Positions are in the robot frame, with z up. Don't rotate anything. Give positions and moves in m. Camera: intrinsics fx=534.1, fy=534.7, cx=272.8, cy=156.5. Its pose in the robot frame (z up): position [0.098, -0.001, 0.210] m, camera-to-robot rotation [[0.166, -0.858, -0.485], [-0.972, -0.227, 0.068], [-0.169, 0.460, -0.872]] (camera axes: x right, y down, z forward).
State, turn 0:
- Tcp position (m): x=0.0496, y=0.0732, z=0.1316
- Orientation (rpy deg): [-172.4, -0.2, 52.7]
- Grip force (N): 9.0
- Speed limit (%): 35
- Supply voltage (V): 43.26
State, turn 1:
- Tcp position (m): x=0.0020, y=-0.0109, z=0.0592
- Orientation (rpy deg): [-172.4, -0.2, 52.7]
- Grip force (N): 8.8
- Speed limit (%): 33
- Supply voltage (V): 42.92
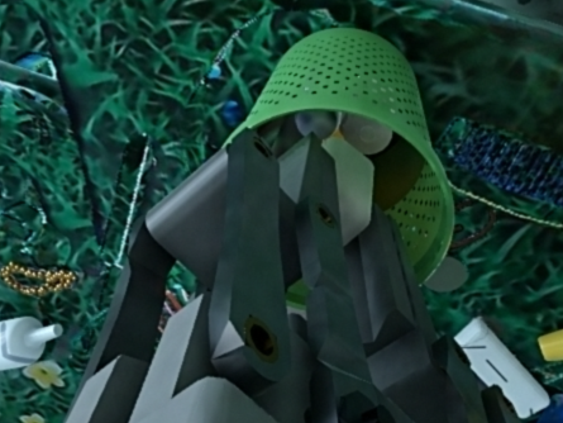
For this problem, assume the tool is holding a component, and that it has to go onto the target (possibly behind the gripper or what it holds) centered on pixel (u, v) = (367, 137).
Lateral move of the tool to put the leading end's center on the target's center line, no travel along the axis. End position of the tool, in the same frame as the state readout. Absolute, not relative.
x=0.0029, y=-0.0209, z=0.0592

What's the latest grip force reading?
8.8 N

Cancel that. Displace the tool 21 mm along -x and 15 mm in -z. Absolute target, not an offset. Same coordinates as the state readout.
x=-0.0190, y=-0.0109, z=0.0442
